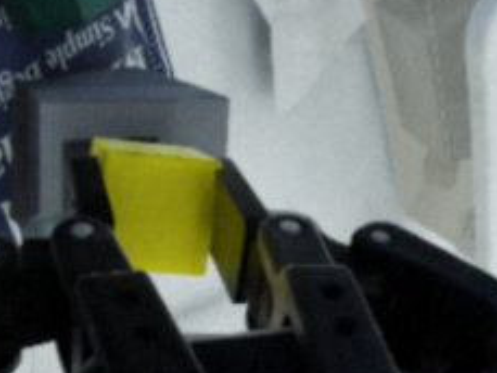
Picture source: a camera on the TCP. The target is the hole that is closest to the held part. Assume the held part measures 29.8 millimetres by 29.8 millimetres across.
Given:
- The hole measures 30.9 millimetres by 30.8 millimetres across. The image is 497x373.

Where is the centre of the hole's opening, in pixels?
[110, 186]

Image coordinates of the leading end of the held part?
[137, 193]

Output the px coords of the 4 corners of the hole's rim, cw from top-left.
[61, 140], [159, 137], [155, 229], [62, 235]

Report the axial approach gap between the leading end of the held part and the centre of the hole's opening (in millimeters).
19.0 mm

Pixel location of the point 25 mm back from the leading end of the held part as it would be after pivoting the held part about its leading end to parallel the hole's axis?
[162, 220]

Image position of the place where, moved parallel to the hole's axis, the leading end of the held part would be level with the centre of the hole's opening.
[121, 176]

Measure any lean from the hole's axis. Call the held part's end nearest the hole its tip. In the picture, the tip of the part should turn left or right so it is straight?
left

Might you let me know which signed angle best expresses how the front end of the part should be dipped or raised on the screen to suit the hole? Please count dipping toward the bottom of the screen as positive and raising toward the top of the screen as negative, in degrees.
-6°

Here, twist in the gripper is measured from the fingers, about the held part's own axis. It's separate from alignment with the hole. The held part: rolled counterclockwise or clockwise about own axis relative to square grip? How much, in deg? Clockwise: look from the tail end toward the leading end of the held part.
clockwise, 7 degrees

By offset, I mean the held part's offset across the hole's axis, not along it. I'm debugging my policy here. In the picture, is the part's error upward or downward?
Upward

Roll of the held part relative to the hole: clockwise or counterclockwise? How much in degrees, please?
clockwise, 7 degrees
